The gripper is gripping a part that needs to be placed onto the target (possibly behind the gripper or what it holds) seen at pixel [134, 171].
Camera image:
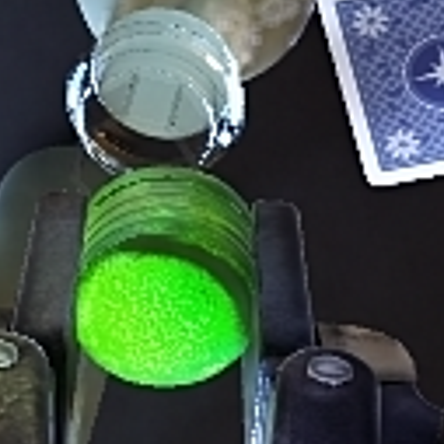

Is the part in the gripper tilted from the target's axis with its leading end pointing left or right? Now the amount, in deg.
left, 6.3 deg
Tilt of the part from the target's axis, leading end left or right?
left
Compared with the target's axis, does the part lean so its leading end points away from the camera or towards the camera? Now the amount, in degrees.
away, 4.4 deg
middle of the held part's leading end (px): [167, 242]
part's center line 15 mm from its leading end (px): [165, 303]
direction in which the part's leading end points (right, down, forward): [-0.05, -0.49, 0.87]
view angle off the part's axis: 33.1 deg
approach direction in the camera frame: [0.07, -0.53, 0.85]
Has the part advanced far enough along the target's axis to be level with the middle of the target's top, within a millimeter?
no
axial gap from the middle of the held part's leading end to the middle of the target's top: 14.9 mm
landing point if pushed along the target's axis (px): [181, 185]
